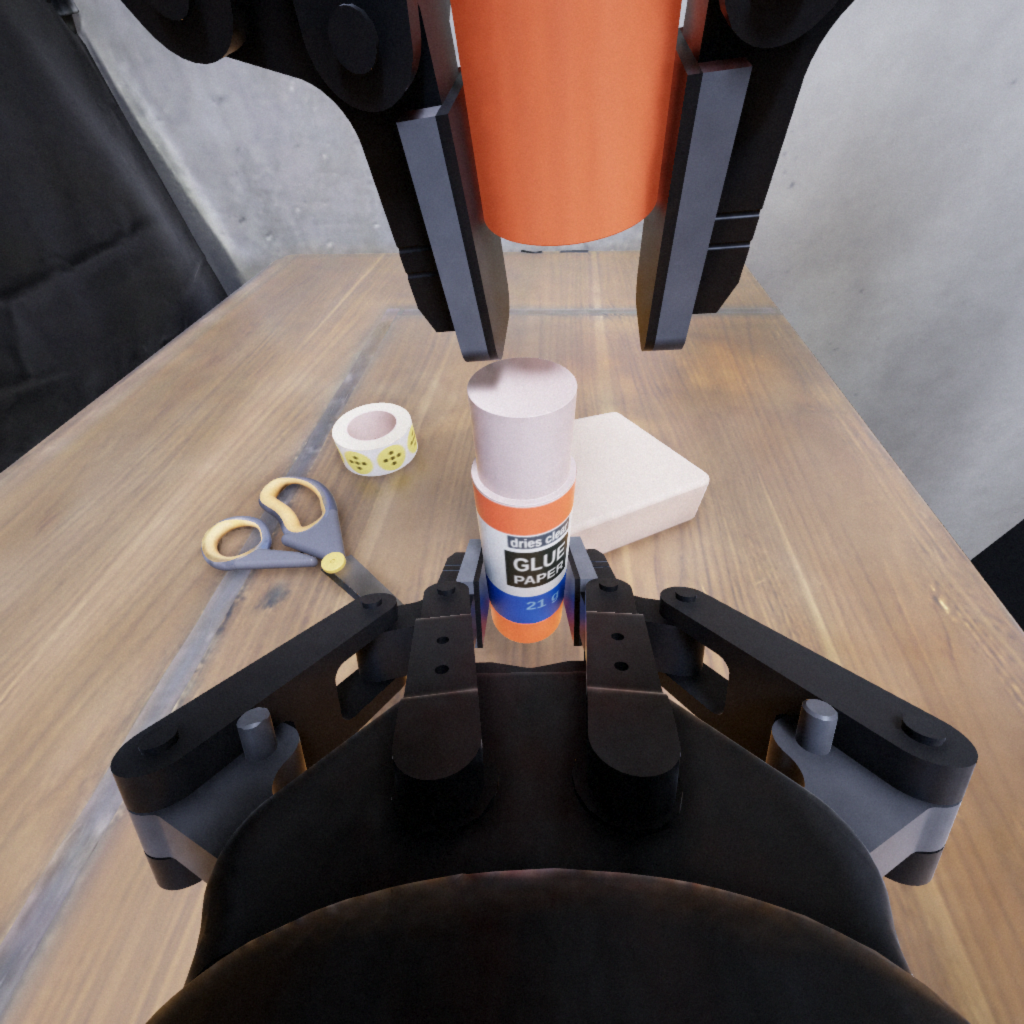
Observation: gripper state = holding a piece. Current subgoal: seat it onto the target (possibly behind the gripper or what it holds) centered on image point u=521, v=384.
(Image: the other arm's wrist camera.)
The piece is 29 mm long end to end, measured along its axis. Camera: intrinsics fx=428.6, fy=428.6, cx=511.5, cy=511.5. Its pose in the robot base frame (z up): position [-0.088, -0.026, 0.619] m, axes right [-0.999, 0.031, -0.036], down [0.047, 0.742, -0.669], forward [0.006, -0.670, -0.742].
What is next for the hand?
Tilt the piece's upper end 5° right and 8° away from the camera, pivoting on its lower end. Move the piece 7.9 mm left and 0.5 mm away from the camera. Then guide it straight on.
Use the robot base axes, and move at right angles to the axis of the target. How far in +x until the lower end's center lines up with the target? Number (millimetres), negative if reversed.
7.9
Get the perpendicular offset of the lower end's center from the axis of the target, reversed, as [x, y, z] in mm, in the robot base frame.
[7.9, -1.2, 0.0]
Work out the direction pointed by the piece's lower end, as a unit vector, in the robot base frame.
[-0.10, -0.13, -0.99]
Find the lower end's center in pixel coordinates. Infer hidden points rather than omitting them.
(568, 203)
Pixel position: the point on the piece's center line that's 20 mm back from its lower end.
(564, 12)
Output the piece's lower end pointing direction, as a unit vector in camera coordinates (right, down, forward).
[0.13, 0.56, 0.82]
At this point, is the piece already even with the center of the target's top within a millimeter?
No
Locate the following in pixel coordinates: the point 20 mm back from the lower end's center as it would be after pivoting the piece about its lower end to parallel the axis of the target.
(578, 9)
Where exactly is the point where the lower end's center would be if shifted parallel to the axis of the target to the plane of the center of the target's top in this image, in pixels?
(558, 385)
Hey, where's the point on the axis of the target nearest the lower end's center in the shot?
(518, 204)
